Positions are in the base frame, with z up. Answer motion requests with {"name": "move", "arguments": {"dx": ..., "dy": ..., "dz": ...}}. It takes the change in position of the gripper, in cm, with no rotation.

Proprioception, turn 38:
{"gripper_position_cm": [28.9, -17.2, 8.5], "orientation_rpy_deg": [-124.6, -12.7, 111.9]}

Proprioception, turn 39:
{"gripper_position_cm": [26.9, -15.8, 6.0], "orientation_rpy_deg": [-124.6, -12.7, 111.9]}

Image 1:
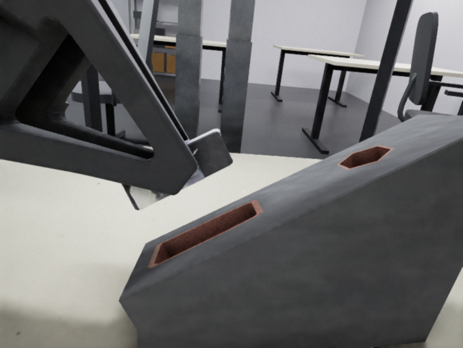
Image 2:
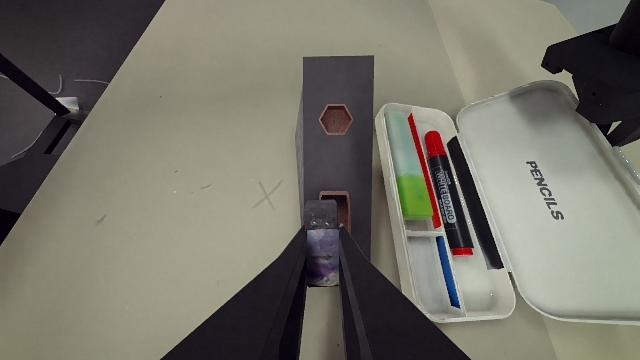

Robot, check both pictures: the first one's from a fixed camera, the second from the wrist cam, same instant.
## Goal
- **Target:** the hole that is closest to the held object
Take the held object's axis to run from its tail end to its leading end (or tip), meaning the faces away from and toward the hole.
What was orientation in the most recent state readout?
[-124.6, -12.7, 111.9]

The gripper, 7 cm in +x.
{"name": "move", "arguments": {"dx": 7.0, "dy": 0.0, "dz": 0.0}}
